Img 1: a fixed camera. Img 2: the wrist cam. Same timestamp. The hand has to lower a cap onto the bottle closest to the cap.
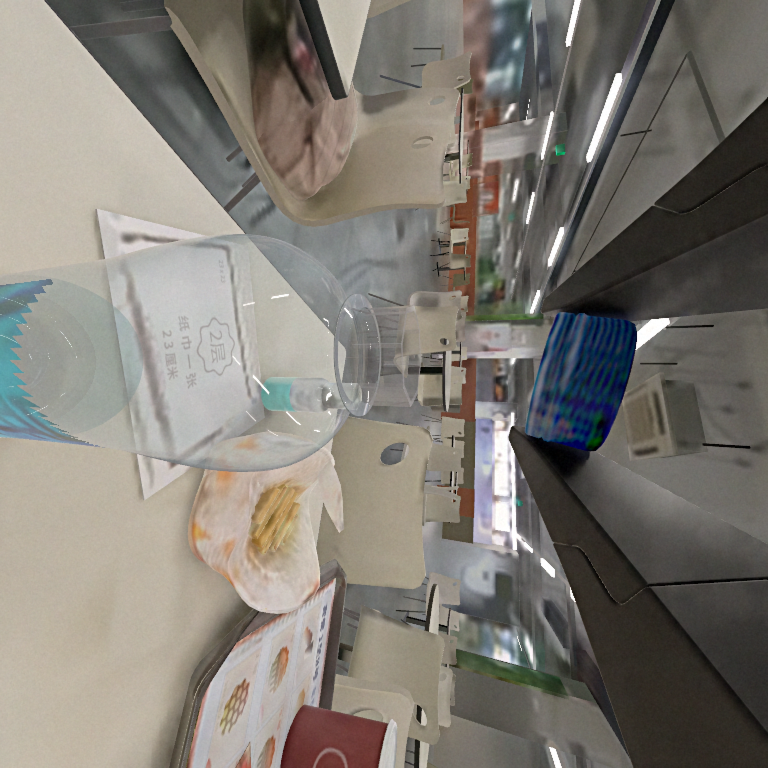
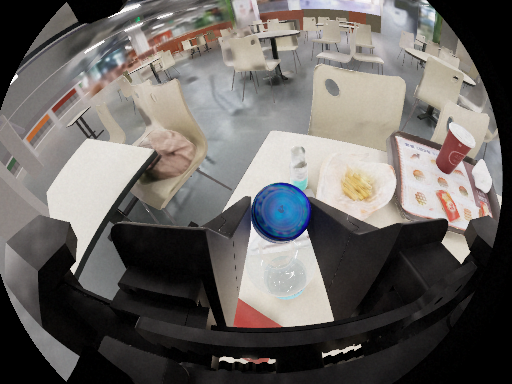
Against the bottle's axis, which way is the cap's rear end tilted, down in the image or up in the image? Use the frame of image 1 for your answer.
Down
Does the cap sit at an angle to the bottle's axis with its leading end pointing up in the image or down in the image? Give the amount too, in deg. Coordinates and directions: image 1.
Up, 12°
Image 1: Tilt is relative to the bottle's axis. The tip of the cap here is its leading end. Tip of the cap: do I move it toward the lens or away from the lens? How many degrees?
Toward the lens, 15°
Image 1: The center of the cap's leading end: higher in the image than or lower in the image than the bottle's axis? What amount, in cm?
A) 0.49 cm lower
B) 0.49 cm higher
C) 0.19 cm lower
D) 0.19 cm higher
A
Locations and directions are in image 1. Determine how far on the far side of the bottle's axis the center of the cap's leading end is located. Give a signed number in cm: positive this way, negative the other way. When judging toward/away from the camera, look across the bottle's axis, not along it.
+0.70
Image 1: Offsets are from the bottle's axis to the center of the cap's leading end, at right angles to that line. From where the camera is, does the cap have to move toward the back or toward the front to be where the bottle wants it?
front
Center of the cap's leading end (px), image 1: (541, 374)
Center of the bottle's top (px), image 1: (412, 355)
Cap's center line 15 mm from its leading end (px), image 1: (611, 388)
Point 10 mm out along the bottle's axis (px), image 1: (450, 355)
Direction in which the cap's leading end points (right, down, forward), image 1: [-0.83, -0.24, 0.50]
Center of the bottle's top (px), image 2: (276, 245)
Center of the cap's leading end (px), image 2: (278, 216)
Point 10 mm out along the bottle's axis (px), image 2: (274, 241)
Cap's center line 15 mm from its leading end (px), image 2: (282, 210)
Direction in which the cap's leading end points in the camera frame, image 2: [-0.01, 0.34, 0.94]
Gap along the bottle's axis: 3.30 cm
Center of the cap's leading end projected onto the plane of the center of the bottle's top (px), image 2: (282, 236)
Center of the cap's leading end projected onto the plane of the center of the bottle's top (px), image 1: (417, 373)
